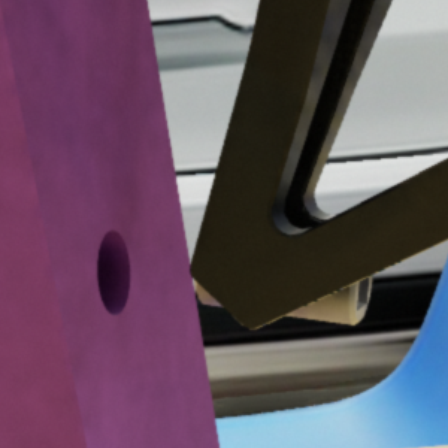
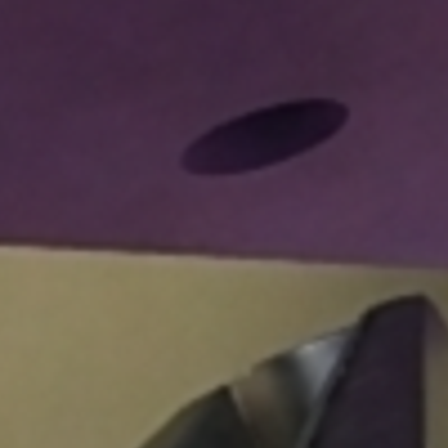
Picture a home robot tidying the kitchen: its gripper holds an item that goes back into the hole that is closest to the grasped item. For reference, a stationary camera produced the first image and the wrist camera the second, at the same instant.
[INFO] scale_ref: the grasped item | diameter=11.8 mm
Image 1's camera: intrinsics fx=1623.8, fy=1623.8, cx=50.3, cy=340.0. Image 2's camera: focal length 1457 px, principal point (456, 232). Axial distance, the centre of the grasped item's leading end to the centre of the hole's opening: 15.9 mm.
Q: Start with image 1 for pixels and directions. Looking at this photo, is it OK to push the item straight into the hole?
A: Not yet. Swing the item's tail end 9° up in the image, pivoting on its leading end. Move the item 0.7 mm down in the image and 2.2 mm away from the camera. Then push it straight in.
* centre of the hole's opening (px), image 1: (114, 272)
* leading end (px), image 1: (206, 265)
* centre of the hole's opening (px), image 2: (265, 138)
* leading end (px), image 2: (302, 346)
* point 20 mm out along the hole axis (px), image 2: (350, 390)
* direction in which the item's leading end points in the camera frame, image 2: [-0.38, -0.92, 0.07]
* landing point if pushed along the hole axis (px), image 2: (236, 147)
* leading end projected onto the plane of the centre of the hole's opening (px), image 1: (108, 268)
